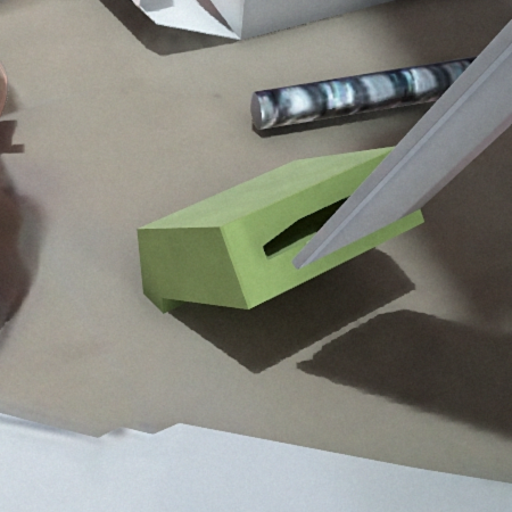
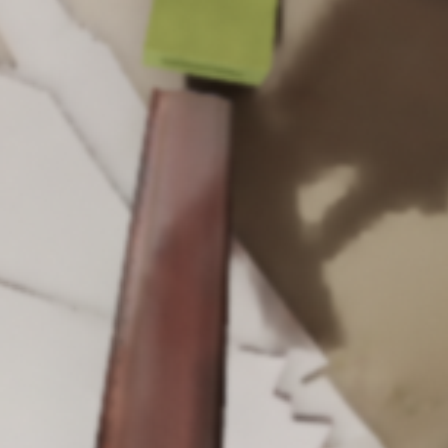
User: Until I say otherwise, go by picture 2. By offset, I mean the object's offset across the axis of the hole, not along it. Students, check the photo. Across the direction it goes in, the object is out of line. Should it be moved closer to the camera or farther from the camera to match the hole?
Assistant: Closer
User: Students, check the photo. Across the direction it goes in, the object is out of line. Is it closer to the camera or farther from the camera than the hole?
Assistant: Farther
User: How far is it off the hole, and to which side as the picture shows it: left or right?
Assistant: 3 mm to the left
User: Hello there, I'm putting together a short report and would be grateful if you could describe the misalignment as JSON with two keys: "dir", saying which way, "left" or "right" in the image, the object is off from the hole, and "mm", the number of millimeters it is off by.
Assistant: {"dir": "left", "mm": 3}
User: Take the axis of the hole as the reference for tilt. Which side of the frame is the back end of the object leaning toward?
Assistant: Right
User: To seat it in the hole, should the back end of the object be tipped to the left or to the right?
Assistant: left
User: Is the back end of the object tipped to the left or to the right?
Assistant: right
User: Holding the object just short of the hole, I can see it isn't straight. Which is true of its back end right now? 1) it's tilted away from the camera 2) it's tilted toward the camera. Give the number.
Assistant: 2
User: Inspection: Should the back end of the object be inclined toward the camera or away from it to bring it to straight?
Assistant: The back end should be inclined 27° away from the camera.
